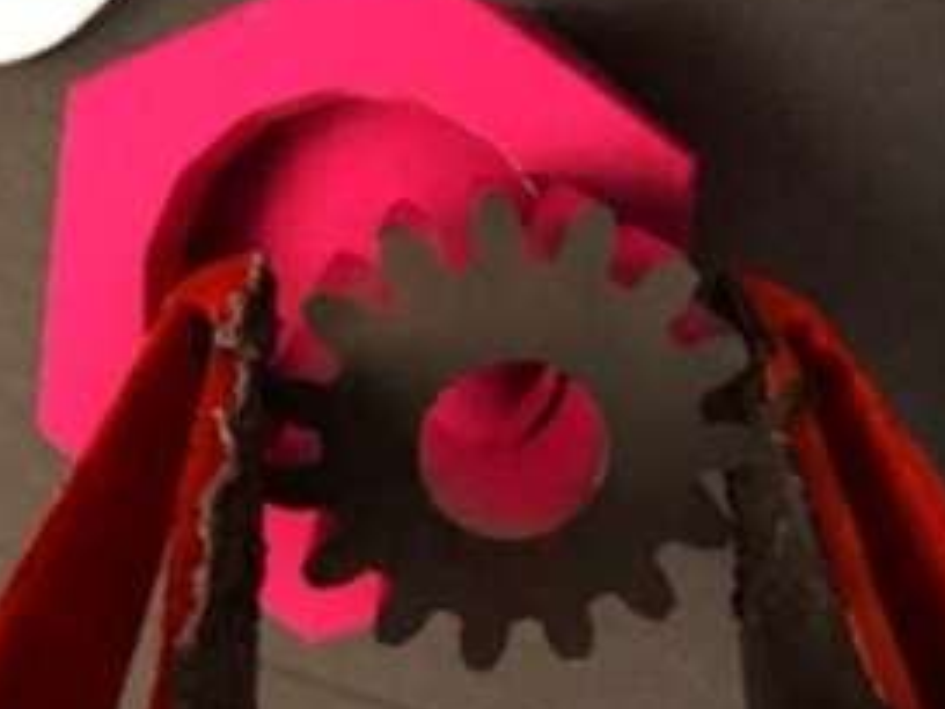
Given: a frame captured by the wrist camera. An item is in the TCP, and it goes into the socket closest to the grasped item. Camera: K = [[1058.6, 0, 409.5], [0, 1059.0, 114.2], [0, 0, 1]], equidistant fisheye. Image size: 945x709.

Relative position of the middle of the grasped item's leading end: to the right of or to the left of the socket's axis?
right

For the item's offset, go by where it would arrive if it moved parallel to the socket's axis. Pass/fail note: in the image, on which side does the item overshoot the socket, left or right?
Right

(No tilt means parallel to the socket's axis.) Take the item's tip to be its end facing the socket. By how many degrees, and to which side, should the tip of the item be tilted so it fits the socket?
3° to the right

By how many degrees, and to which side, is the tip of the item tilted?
3° to the left

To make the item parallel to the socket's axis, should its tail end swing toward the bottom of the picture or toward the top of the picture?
up

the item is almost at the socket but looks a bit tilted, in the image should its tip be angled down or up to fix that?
its tip should be angled down.

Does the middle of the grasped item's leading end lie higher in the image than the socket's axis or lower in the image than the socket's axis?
lower
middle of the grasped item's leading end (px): [495, 377]
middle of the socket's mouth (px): [349, 307]
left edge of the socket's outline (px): [140, 301]
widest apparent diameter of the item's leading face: 398 px
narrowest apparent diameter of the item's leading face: 381 px
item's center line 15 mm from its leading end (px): [505, 416]
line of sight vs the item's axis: 14°

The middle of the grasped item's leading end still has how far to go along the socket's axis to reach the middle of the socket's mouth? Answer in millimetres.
Can't tell exactly from nearly end-on: about 0 to 4 mm. A look from the side would help.
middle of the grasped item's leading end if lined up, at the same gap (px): [347, 309]
